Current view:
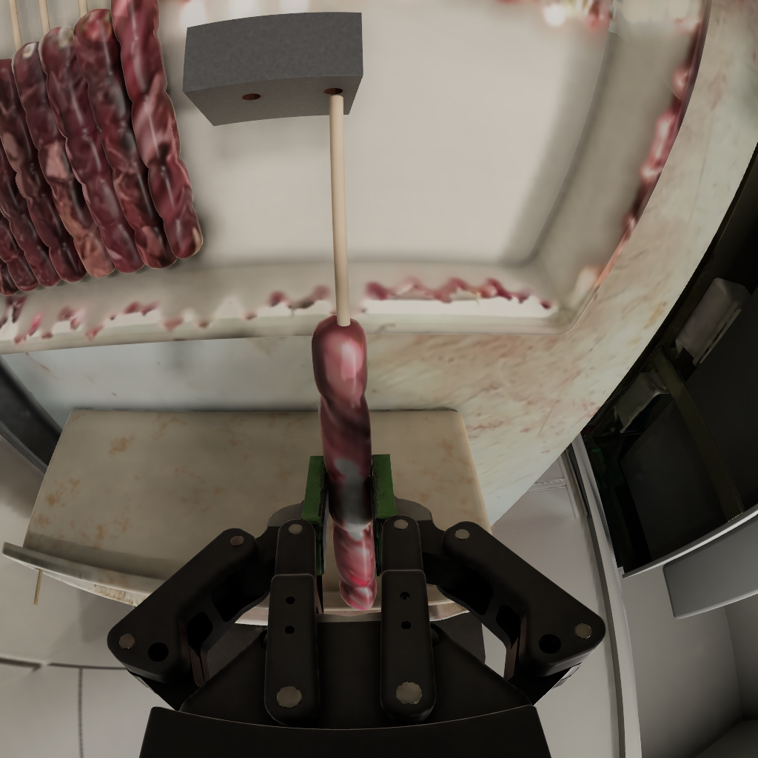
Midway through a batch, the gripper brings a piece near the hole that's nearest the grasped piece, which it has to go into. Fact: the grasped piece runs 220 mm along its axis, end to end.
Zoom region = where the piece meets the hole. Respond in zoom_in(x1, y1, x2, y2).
zoom_in(280, 70, 380, 170)
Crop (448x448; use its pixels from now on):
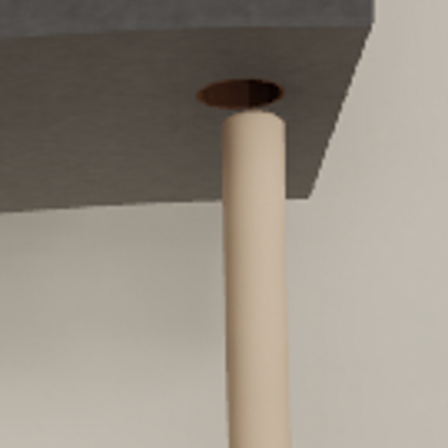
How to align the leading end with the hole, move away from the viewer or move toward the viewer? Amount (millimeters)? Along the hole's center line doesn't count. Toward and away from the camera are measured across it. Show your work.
Leading end at (252, 118), hole at (241, 94)
Gap along the axis ≈ 2.8 mm
Pushed straight in, it lands at (251, 83)
Its miss has a component of 10.6 px toward the viewer
Scale that way ≈ 5.06 px/mm
Offset = 10.6 / 5.06 = 2.1 mm
Answer: away, 2.1 mm
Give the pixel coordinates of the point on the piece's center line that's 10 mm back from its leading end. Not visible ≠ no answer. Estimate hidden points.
(254, 250)
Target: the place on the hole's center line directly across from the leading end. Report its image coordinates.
(241, 129)
